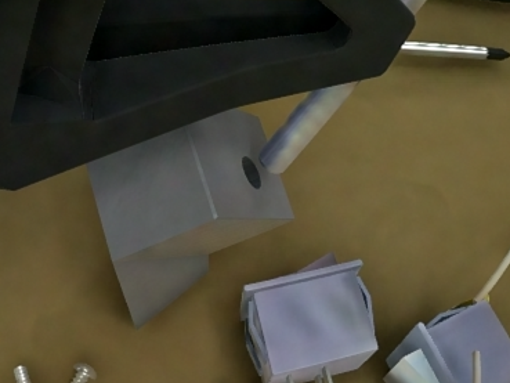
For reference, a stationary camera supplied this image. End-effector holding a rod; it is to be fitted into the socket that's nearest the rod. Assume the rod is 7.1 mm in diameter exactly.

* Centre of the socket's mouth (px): (251, 172)
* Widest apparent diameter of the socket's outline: 35 px
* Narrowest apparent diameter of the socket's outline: 13 px
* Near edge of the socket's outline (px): (245, 175)
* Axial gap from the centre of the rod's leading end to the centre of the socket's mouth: 0.005 m
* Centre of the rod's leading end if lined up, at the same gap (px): (269, 164)
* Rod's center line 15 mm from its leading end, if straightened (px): (327, 137)
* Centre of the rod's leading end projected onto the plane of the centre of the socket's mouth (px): (252, 172)
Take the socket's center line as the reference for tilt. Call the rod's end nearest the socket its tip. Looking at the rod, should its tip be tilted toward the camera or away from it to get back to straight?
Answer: toward
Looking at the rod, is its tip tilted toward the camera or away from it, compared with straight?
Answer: away
